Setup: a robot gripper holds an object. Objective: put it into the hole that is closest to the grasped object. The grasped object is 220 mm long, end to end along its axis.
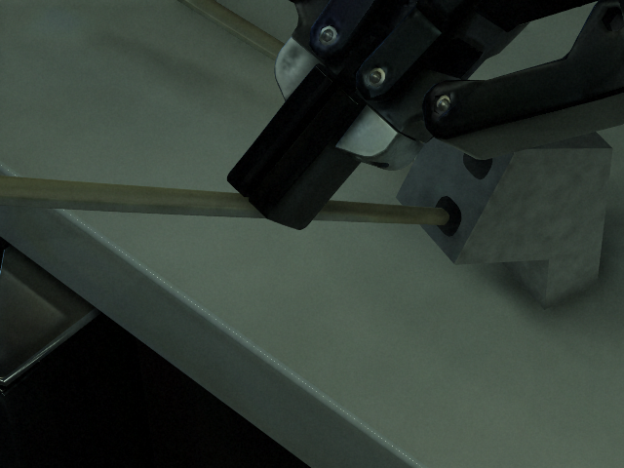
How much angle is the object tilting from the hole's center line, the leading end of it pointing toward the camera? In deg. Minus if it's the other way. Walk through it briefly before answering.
If it were straight, the object would be seen about 46° from end-on
It's seen about 29° from end-on
Its back end leans 46 - 29 = 17° toward the camera, so its leading end points away from the camera
Answer: -17
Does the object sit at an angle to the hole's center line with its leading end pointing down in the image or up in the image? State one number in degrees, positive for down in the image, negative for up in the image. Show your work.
Leading end at (441, 216)
50 mm back along its center line: (351, 211)
If it were straight, that would be at (308, 221)
The difference has a component of 8.5 px up in the image
At about 3.71 px/mm, that's 8.5 / 3.71 = 2.3 mm
Its back end leans asin(2.3 / 50) = 3° that way, so its leading end points down in the image
Answer: 3
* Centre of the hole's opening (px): (447, 216)
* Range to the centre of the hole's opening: 57.4 cm
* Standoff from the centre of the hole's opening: 2.4 mm
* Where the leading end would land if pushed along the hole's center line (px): (447, 216)
